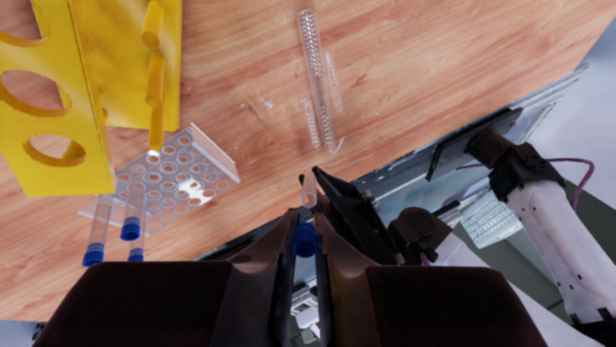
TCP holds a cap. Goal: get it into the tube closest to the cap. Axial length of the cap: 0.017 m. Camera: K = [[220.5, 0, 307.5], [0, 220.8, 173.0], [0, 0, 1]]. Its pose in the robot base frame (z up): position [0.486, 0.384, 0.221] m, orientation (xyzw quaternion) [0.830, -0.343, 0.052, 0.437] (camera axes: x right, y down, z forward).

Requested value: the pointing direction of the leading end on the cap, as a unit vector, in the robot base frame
[0.11, -0.51, -0.86]
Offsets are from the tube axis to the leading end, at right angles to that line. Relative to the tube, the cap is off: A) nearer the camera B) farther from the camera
B
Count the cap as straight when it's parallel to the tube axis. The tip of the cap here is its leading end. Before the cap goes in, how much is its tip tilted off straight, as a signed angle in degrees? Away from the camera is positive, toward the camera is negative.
-10.2°
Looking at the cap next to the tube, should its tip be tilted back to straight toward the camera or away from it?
Its tip should be tilted back away from the camera.
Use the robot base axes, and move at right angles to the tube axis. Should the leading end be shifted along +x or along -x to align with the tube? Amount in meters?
0.0029 m +x
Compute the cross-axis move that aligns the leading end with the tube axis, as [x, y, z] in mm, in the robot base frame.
[2.9, 1.4, -1.1]
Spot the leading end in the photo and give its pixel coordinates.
(305, 227)
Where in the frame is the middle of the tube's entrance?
(308, 200)
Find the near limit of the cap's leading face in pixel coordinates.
(306, 220)
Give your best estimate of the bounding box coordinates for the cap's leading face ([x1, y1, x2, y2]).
[296, 220, 314, 234]
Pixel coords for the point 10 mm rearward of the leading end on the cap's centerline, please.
(305, 240)
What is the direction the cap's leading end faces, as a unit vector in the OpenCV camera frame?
[0.02, -0.46, 0.89]
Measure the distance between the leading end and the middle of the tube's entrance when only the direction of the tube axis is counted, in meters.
0.0325
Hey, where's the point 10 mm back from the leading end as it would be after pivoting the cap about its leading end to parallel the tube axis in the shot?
(304, 237)
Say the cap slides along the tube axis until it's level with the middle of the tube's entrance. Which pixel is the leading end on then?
(307, 204)
